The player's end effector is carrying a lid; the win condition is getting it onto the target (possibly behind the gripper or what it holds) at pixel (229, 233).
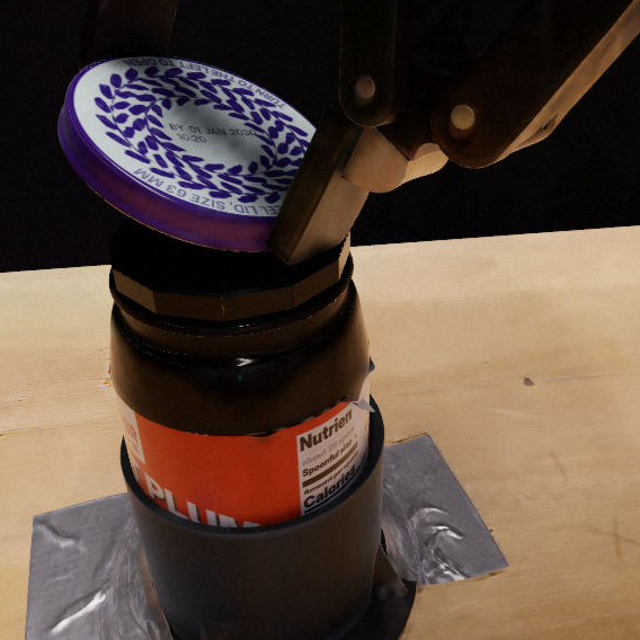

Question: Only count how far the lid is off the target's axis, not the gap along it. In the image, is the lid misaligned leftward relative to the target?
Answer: Yes
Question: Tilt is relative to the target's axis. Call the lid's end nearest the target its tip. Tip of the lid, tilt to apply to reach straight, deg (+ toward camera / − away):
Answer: 13°
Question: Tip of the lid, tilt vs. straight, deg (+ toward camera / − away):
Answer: -13°
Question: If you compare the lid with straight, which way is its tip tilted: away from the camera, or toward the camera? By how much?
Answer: Away from the camera, 13 degrees
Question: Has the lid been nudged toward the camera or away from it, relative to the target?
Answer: Away from it
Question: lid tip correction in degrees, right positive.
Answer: 21
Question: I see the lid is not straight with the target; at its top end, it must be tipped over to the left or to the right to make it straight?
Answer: It must be tipped to the left.
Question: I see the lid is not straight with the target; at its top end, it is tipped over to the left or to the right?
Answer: It is tipped to the right.
